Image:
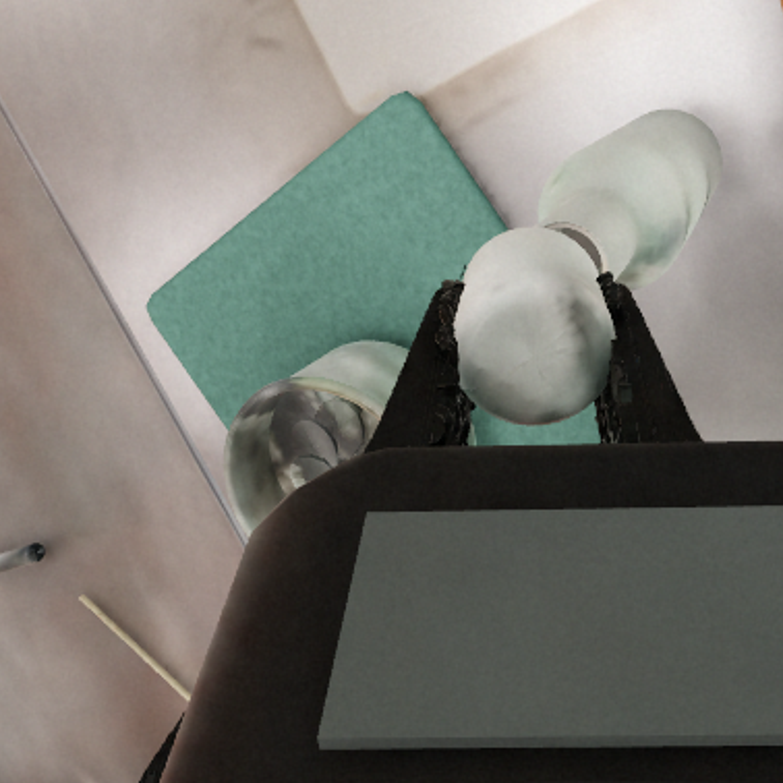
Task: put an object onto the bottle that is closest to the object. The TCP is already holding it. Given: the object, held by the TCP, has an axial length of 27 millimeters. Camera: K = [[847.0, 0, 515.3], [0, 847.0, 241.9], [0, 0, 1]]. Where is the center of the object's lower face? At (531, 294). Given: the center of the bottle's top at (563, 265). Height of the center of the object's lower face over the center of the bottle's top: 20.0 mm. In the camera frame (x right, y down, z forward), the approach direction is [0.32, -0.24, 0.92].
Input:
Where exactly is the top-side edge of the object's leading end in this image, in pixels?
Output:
(531, 226)
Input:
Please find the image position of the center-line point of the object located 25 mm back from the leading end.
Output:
(533, 351)
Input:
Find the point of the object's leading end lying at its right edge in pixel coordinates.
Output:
(601, 295)
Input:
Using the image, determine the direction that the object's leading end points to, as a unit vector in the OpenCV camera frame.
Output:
[0.01, -0.26, 0.97]
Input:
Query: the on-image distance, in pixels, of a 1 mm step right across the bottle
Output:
5.1
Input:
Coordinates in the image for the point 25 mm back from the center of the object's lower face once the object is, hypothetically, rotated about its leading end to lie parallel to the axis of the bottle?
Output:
(477, 347)
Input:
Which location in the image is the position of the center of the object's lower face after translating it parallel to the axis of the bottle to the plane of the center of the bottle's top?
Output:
(563, 263)
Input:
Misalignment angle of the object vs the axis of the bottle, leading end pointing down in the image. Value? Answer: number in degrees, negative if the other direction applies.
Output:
0
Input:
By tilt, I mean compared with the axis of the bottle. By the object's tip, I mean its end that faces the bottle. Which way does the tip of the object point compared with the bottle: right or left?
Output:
Left
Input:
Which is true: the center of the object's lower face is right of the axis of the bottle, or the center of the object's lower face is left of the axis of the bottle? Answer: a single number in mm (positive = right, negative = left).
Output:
0
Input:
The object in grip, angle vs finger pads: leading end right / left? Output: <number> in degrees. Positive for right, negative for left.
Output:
0
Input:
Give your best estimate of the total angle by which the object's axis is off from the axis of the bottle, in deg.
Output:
18°
